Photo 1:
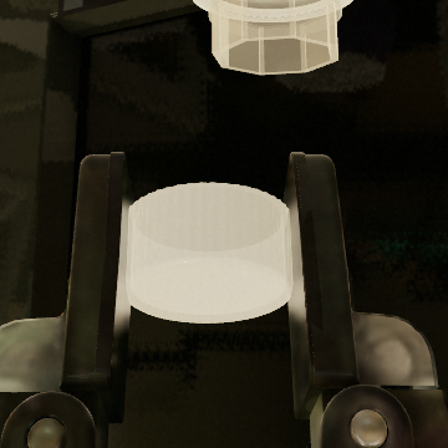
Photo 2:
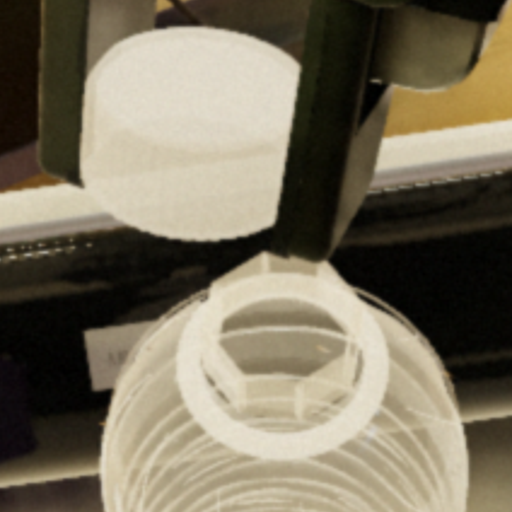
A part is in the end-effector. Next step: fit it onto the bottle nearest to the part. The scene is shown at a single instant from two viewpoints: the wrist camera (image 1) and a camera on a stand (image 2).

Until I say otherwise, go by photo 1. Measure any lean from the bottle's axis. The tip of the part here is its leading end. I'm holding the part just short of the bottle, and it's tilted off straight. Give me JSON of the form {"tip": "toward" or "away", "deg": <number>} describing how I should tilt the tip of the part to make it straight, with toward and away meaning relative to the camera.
{"tip": "toward", "deg": 20}

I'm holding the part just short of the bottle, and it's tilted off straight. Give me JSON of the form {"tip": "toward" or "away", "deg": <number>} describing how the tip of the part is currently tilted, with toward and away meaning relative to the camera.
{"tip": "away", "deg": 20}

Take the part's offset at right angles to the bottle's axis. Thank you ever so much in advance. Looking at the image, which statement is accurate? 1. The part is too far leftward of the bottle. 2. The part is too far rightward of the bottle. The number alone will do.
1

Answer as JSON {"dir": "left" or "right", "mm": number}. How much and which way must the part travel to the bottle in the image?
{"dir": "right", "mm": 12.5}
